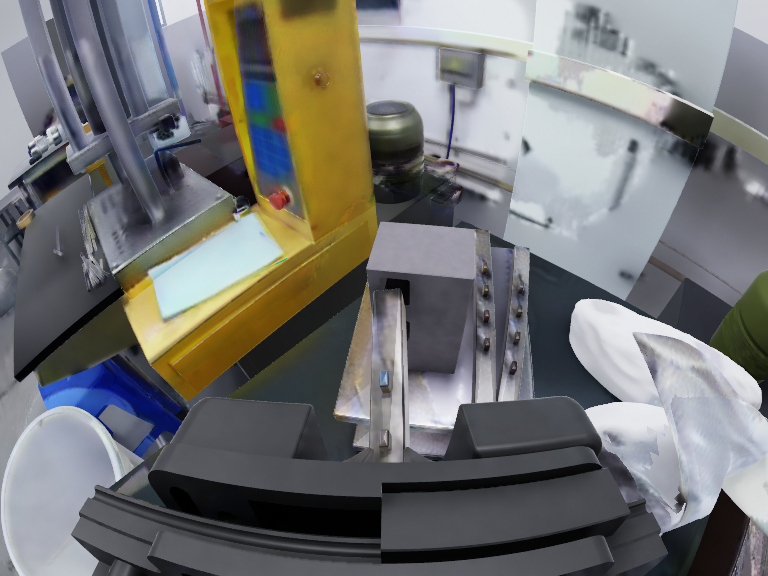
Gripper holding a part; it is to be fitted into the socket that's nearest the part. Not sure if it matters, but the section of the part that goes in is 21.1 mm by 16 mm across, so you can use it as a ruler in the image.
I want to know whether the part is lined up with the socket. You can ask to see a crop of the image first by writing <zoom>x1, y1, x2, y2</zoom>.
<zoom>300, 250, 470, 420</zoom>
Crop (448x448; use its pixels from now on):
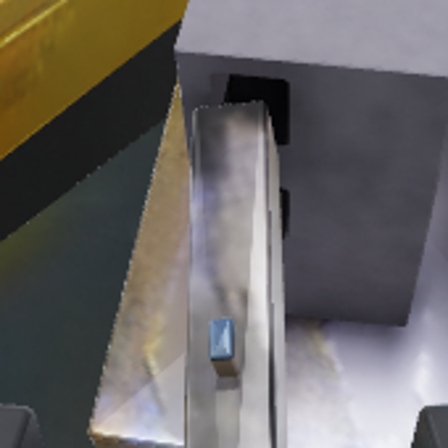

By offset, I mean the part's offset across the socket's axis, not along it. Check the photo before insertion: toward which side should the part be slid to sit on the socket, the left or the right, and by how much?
The right, 2.0 mm

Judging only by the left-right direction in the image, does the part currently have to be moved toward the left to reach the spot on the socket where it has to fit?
No

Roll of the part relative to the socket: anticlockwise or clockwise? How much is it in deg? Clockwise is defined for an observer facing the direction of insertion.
7° anticlockwise

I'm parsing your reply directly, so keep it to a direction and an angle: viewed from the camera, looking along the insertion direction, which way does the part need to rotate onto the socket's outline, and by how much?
clockwise 7°

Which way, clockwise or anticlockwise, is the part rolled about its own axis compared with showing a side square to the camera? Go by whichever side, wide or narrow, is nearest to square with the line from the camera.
anticlockwise

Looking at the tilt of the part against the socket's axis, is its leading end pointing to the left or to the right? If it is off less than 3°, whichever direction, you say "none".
left

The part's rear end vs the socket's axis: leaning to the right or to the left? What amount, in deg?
10° right

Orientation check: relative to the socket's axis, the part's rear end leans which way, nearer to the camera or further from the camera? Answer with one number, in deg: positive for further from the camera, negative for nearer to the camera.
0

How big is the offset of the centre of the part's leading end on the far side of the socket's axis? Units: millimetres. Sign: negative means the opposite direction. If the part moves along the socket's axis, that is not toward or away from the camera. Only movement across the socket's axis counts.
0.6

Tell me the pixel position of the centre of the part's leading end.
[236, 131]

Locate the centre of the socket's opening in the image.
[250, 110]

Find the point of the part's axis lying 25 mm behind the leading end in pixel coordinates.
[237, 227]

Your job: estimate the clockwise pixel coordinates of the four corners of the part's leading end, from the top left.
[191, 105], [265, 97], [278, 155], [210, 163]

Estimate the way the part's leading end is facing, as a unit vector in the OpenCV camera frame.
[0.00, -0.76, 0.64]

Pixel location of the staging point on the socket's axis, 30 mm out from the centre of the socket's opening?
[227, 218]

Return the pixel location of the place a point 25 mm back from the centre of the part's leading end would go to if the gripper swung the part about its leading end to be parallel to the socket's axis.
[216, 223]

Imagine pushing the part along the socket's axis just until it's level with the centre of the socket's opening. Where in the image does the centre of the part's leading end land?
[241, 110]
